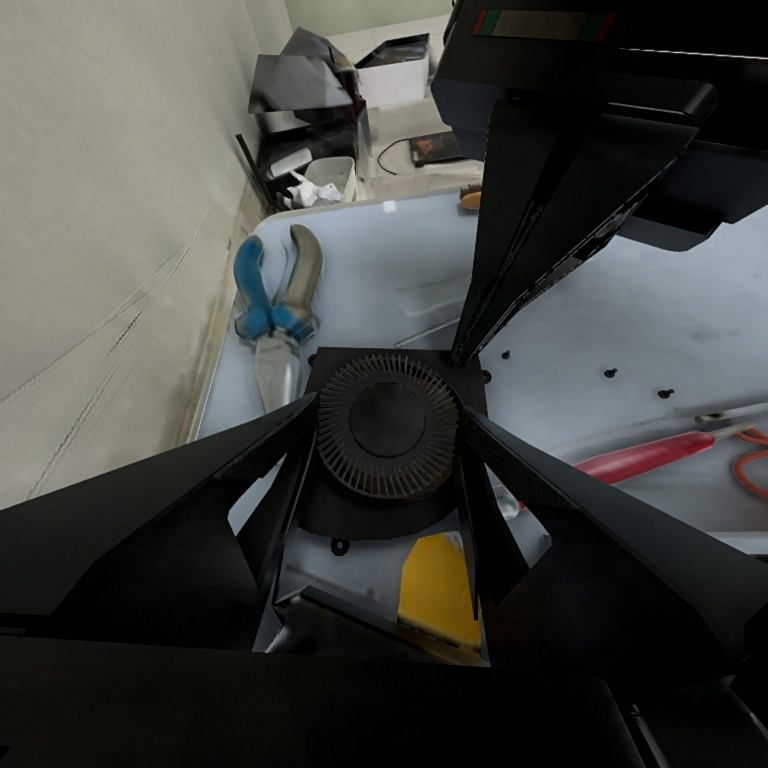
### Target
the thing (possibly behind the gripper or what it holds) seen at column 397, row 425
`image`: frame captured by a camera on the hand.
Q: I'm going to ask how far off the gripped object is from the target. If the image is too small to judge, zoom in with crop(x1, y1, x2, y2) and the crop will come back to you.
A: crop(280, 310, 530, 560)
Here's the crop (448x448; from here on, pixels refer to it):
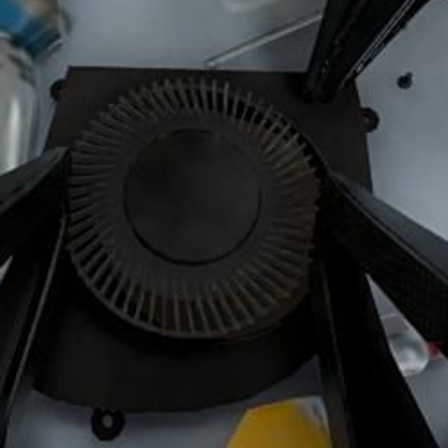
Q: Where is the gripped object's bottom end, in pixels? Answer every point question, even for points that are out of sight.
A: (191, 198)
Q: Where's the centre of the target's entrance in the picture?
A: (211, 206)
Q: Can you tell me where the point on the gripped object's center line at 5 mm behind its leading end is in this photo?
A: (192, 192)
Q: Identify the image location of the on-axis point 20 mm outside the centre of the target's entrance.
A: (205, 180)
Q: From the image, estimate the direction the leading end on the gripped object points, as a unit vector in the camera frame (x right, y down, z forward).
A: [-0.05, 0.38, 0.92]
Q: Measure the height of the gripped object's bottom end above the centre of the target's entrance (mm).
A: 8.1 mm
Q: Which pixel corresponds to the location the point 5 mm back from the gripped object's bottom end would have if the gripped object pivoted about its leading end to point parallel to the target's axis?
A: (189, 191)
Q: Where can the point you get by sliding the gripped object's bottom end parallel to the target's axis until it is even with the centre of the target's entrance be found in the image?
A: (194, 207)
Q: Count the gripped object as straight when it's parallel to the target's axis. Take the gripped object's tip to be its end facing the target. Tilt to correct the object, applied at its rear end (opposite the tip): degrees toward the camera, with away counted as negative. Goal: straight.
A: -4°
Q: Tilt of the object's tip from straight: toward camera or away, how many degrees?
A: Away, 4°
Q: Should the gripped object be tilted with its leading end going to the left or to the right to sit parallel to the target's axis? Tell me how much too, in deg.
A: Right, 8°
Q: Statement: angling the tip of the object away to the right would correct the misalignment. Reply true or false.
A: true
